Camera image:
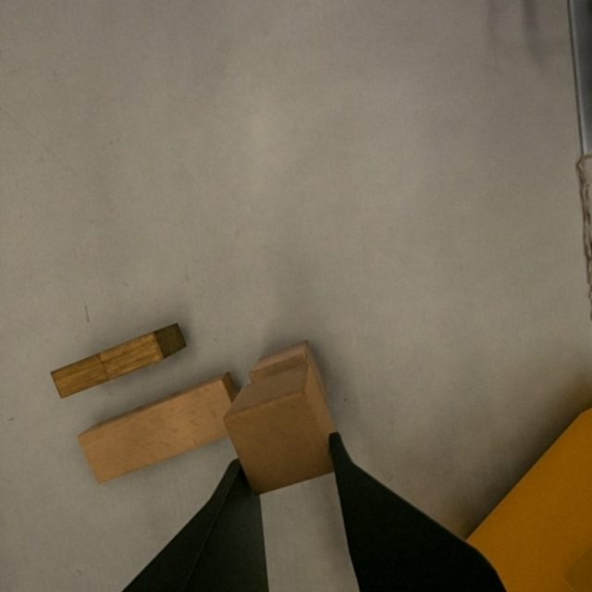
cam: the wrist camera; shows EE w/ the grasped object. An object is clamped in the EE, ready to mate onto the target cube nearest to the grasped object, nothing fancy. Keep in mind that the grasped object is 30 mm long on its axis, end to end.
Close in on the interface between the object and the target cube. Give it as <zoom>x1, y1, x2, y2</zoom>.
<zoom>190, 290, 370, 470</zoom>
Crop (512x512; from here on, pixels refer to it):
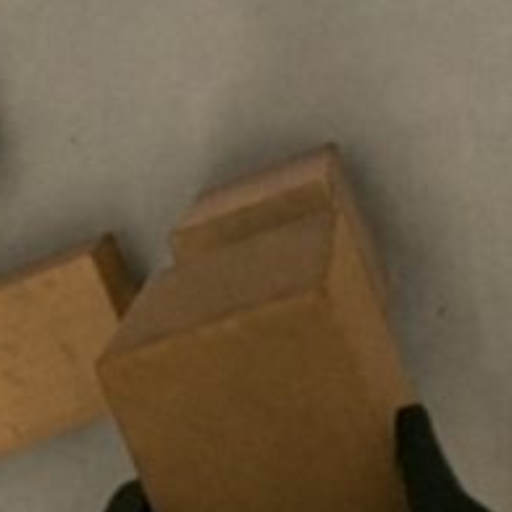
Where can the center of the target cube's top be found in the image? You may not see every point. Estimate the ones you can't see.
(277, 287)
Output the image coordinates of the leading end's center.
(281, 332)
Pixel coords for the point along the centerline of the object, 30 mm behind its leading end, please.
(252, 441)
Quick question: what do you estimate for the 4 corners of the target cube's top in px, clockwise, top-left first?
(161, 236), (327, 173), (393, 339), (228, 398)
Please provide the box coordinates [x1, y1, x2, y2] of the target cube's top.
[161, 173, 393, 398]
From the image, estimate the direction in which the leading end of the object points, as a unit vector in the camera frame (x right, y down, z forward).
[0.09, -0.11, 0.99]
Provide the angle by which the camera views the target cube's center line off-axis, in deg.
20.3°
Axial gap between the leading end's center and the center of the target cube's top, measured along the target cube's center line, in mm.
23.2 mm
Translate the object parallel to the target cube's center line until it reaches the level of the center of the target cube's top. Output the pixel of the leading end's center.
(295, 278)
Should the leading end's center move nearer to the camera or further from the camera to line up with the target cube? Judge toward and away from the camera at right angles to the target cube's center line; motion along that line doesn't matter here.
further
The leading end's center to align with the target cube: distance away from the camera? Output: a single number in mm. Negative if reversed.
2.3
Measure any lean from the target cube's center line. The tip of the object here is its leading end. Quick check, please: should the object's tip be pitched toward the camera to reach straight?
No
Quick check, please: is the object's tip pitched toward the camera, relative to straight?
Yes
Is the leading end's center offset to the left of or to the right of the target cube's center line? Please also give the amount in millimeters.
right, 2.6 mm
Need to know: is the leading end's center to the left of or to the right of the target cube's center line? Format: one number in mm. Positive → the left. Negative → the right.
-2.6
